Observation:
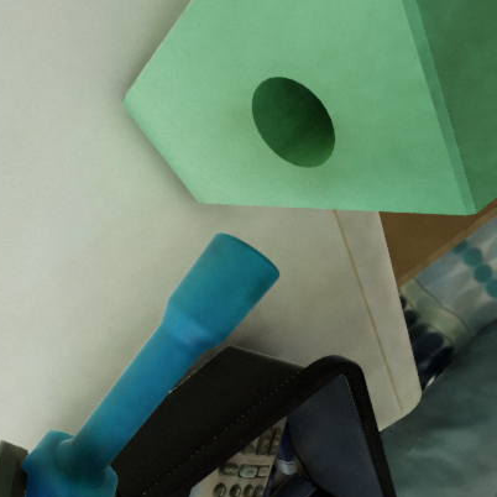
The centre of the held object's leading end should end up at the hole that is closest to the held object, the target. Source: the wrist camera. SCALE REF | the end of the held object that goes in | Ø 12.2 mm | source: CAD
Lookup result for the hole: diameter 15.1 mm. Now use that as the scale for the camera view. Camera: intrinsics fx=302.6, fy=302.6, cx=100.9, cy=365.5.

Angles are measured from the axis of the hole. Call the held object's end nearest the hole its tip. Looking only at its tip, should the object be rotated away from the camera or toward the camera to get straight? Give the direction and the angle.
Away from the camera, 3°

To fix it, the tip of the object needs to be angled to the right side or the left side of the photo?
It needs to be angled to the right side.

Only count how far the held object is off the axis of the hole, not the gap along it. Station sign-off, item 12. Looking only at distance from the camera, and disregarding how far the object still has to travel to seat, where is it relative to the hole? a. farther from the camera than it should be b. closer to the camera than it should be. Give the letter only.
b

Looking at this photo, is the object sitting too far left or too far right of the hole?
It's sitting too far right.
